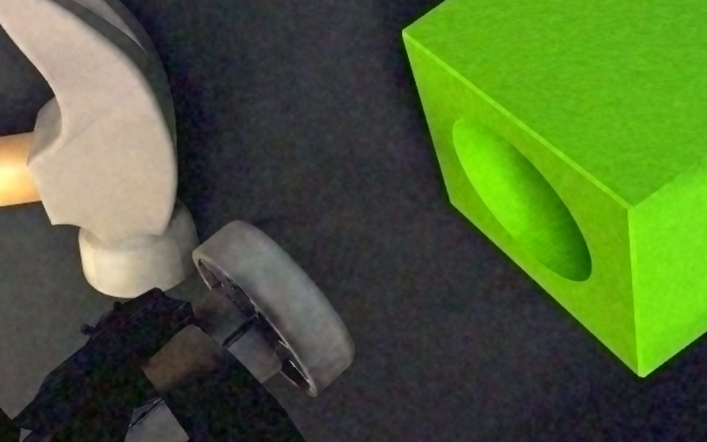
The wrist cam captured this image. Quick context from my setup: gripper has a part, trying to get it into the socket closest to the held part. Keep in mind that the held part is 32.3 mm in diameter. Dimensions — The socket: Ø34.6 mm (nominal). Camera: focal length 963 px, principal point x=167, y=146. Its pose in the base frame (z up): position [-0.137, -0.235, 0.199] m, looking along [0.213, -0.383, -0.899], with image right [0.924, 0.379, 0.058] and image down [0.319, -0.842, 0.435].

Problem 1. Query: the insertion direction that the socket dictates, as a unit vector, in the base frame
[0.59, 0.77, -0.25]
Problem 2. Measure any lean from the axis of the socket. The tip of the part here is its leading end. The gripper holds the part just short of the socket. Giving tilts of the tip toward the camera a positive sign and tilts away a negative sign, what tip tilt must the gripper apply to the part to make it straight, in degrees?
+7°
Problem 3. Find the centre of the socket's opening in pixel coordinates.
x=517, y=199
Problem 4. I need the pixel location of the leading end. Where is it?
x=294, y=286
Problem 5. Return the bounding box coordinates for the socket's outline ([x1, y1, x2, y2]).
[452, 118, 591, 281]
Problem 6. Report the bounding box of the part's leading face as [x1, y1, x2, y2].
[234, 216, 358, 357]
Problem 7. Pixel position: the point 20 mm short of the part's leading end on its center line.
x=208, y=361
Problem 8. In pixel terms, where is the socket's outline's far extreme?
x=493, y=214
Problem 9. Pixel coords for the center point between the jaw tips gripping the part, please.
x=172, y=338
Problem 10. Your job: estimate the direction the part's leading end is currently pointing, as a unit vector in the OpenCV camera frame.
[0.76, -0.61, 0.20]
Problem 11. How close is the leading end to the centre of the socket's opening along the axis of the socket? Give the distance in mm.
40.9 mm
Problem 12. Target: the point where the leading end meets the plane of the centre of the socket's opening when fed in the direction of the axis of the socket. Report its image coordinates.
x=481, y=154
